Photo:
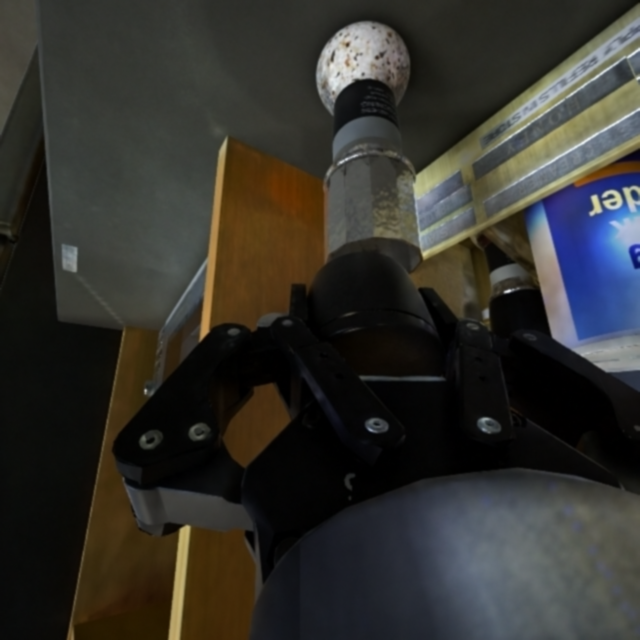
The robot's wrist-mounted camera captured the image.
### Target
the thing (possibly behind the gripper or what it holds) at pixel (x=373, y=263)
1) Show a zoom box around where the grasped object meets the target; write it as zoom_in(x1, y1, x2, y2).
zoom_in(280, 200, 510, 430)
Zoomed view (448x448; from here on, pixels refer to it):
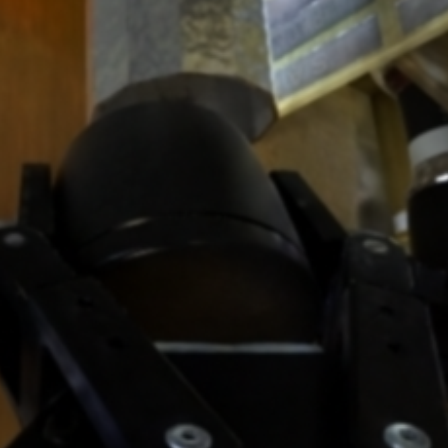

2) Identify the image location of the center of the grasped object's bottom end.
(154, 182)

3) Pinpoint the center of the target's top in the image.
(181, 124)

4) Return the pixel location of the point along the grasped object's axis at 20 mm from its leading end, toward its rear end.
(163, 237)

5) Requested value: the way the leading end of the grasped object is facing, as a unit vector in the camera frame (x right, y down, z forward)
[-0.03, -0.71, 0.70]

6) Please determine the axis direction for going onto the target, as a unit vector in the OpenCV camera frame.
[-0.01, -0.94, 0.33]

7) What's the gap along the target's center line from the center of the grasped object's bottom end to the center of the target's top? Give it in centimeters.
1.64 cm

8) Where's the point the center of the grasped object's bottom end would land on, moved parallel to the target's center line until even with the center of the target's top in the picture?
(150, 125)

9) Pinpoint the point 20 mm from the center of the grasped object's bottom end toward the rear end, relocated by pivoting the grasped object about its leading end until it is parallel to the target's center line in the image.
(158, 256)

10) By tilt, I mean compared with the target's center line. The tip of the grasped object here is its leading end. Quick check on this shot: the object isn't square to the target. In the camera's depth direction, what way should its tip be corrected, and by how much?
Toward the camera, 25°

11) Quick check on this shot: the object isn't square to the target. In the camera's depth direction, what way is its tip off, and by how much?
Away from the camera, 25°

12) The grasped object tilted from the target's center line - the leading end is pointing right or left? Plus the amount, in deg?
5 degrees left
